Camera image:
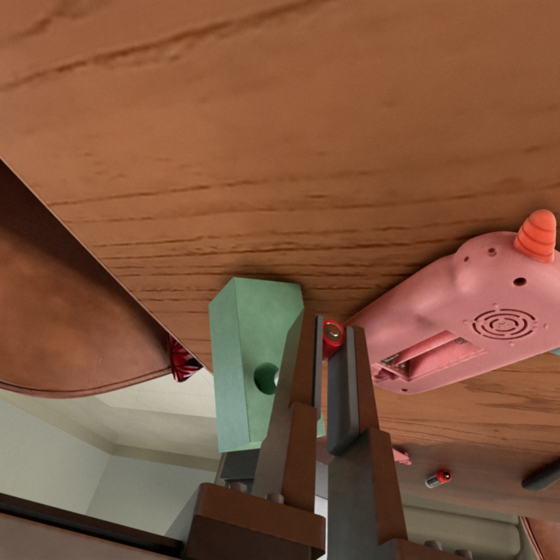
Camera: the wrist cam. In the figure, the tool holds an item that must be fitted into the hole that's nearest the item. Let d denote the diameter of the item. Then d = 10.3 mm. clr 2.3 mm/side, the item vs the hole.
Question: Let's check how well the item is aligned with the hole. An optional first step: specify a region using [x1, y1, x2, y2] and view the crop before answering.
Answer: [220, 330, 330, 440]
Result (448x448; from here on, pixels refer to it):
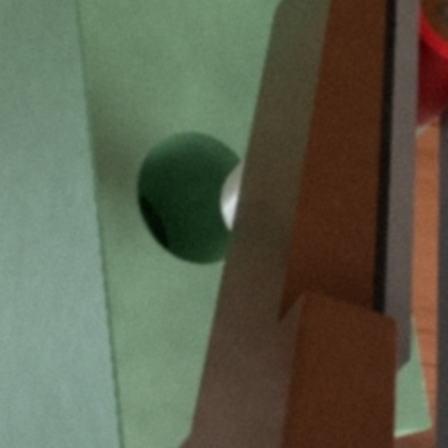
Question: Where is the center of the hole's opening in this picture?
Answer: (197, 197)
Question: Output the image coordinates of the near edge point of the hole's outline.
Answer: (144, 224)
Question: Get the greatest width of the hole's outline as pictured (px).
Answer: 136
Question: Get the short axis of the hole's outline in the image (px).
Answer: 115
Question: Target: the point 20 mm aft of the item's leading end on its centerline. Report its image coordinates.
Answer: (345, 127)
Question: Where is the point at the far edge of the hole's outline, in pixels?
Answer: (247, 171)
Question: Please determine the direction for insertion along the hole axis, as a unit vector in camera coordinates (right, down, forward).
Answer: [-0.48, 0.43, 0.77]
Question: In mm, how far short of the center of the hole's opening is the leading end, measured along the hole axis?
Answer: 14.5 mm
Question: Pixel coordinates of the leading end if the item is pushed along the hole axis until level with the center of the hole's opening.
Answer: (201, 242)
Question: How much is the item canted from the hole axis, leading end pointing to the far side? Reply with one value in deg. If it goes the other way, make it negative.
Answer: +1
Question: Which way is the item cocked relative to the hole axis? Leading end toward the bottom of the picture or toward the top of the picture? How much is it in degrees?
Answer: 10 deg down
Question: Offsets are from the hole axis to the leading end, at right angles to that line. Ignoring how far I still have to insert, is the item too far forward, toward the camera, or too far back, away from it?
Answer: It's too far forward.
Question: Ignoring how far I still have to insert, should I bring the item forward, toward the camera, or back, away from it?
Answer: I should bring it back.
